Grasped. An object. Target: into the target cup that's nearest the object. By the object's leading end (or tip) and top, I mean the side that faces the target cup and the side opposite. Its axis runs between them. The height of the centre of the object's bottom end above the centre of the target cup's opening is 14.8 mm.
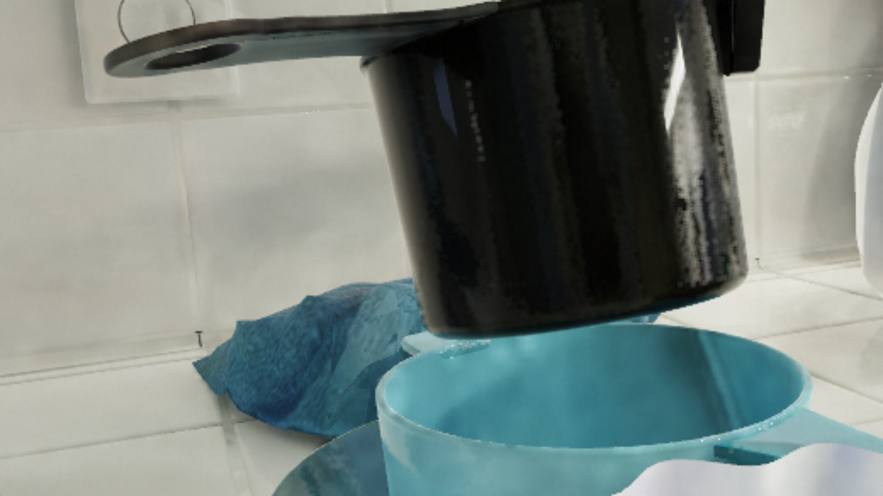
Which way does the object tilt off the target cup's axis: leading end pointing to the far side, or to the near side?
near side
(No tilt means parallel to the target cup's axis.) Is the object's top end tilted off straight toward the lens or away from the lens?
Away from the lens, 7.0 degrees.
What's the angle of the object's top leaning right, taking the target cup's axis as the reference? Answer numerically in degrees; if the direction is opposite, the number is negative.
-7.3
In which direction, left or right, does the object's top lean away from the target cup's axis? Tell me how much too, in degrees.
left, 7.3°
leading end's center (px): [585, 310]
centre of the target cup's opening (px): [587, 374]
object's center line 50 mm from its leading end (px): [545, 82]
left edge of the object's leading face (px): [432, 336]
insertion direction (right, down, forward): [0.06, 0.98, 0.17]
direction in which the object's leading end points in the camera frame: [0.18, 0.98, 0.04]
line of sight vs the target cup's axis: 73.3°
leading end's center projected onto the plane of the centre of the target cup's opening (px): [588, 376]
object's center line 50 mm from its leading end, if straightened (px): [574, 76]
